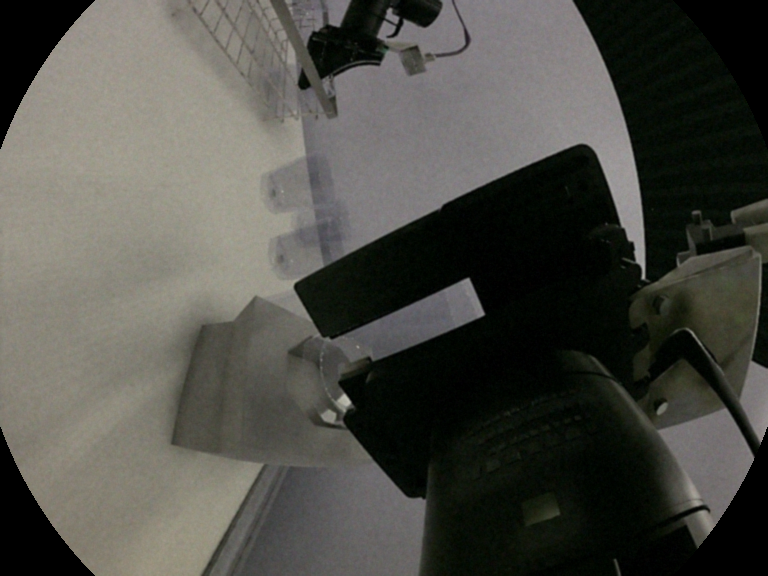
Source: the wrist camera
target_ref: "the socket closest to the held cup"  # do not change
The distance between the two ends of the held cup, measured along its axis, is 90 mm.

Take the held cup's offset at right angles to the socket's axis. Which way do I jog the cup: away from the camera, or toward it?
away

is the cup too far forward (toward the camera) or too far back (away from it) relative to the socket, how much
too far forward, 14.8 mm

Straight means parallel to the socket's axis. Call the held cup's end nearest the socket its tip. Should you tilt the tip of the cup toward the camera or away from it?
away

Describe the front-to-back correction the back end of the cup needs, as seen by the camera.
Leaning toward the camera

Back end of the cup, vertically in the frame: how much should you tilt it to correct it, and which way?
10°, up

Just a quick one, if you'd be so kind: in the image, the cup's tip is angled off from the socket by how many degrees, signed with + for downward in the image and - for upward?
-10°
